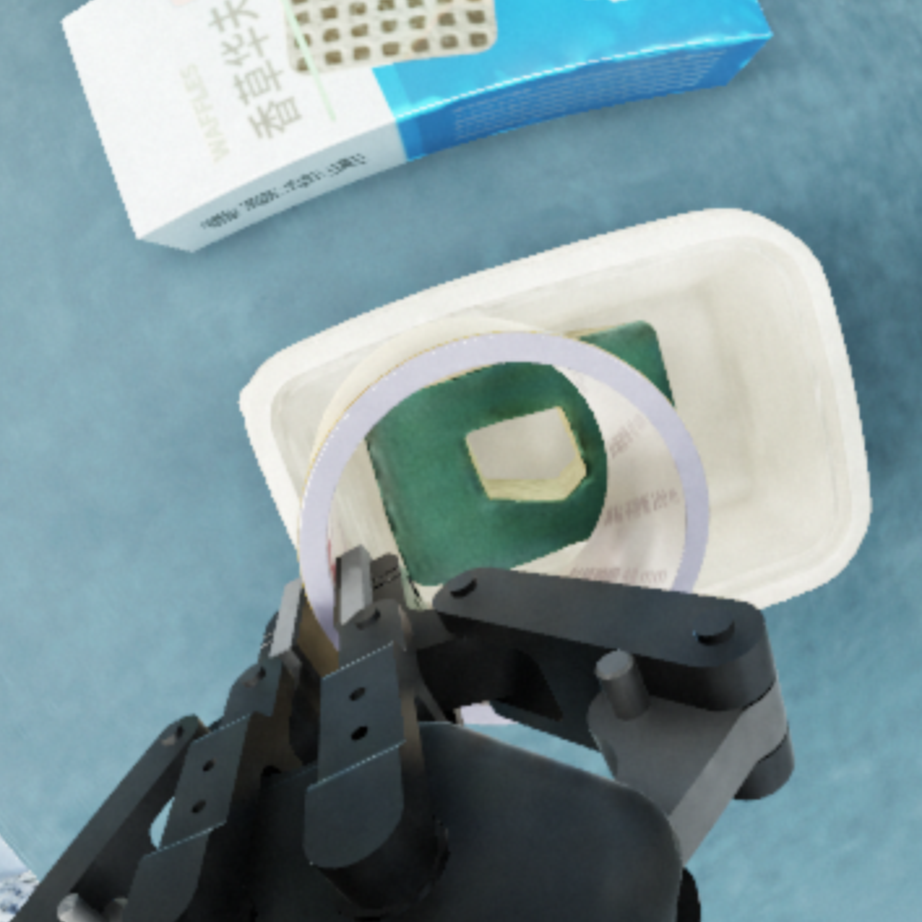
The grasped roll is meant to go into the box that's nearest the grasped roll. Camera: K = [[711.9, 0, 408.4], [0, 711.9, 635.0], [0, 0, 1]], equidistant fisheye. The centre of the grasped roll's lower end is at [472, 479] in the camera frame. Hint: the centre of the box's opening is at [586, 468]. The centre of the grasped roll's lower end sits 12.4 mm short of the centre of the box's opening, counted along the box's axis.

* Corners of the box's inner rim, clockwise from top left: [254, 391], [787, 222], [857, 557], [389, 705]
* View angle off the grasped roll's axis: 18 deg
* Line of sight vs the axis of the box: 15 deg
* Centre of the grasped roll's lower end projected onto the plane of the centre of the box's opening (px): [471, 470]

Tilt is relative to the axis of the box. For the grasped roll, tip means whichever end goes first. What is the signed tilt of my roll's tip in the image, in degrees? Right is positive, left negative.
-8°

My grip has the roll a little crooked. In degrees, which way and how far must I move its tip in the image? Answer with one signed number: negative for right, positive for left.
-8°

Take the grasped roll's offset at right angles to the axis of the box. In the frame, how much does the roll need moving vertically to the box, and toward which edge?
2 mm, toward the top edge

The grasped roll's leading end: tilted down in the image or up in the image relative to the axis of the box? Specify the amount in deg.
Up, 4 deg

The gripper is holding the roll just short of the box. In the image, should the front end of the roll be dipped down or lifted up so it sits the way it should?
down
